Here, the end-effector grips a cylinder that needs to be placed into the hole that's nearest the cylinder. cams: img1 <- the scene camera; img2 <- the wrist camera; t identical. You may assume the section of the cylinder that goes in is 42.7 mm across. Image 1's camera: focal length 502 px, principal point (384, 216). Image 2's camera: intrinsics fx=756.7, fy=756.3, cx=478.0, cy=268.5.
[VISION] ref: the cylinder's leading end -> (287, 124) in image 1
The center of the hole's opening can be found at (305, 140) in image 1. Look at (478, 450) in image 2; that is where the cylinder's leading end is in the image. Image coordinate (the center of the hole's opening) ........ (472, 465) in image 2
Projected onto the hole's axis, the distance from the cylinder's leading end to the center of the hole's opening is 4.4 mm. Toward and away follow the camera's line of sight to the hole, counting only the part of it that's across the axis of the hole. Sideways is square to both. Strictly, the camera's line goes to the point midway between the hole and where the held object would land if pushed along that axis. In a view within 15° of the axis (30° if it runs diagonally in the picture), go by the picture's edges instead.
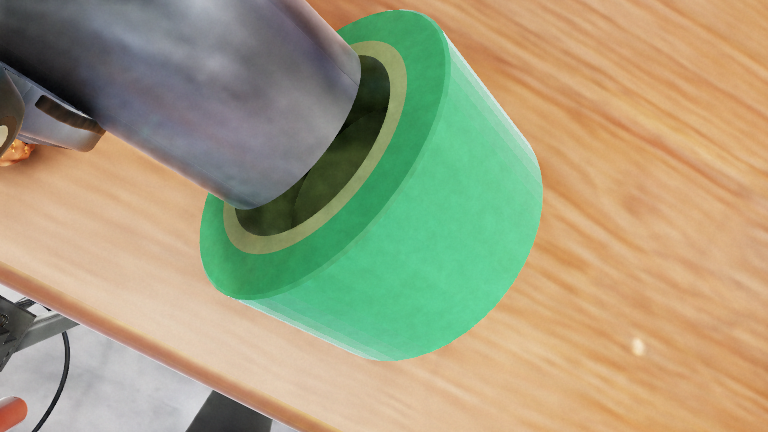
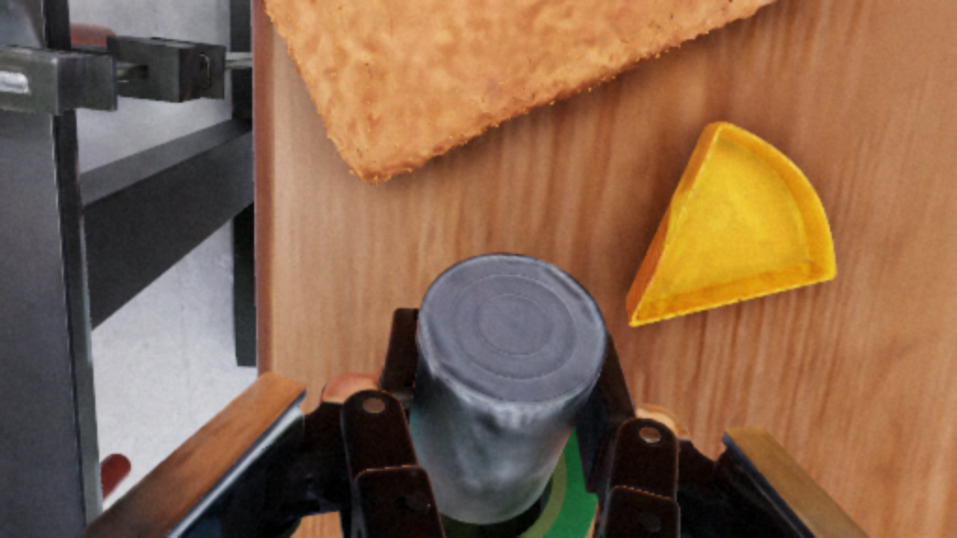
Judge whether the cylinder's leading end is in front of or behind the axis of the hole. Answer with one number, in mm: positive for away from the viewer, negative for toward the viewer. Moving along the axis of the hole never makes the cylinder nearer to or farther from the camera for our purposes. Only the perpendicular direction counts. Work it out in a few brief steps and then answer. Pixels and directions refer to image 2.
Image 2: leading end at (478, 450), hole at (472, 465)
Image 1: leading end at (287, 124), hole at (305, 140)
Let g be the gap along the axis, d the offset away from image 2's camera, and s the offset to the right in image 2
s ≈ 0.2 mm
In image 2 it looks 4.3 mm out along the axis: 0.43 g + 0.9 d = 4.3
In image 1 it looks 5.1 mm out along the axis: 0.89 g + 0.45 d - 0.02 s = 5.1
Solving: g = 4.4 mm, d = 2.7 mm
So: 2.7
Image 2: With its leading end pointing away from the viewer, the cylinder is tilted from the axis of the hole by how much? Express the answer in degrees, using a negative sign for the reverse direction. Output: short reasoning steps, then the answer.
If it were straight, the cylinder would be seen about 26° from end-on
It's seen about 28° from end-on
Its back end leans 28 - 26 = 2° away from the viewer, so its leading end points toward the viewer
So: -2
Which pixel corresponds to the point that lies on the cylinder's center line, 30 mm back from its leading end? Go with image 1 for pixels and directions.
(164, 27)
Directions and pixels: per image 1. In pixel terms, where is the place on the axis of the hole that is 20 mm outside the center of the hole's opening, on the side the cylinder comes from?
(232, 82)
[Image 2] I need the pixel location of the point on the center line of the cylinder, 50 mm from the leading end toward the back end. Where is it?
(506, 352)
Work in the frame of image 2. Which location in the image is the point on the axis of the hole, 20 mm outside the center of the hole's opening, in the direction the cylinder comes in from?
(482, 434)
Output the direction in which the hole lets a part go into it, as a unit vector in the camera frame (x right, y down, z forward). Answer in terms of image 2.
[-0.13, 0.62, 0.77]
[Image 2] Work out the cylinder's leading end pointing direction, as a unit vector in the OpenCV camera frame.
[-0.13, 0.64, 0.75]
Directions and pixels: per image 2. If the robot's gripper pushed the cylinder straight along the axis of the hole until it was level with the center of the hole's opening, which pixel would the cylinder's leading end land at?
(476, 457)
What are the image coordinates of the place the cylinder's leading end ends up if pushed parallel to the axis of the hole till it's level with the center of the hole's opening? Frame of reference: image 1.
(302, 136)
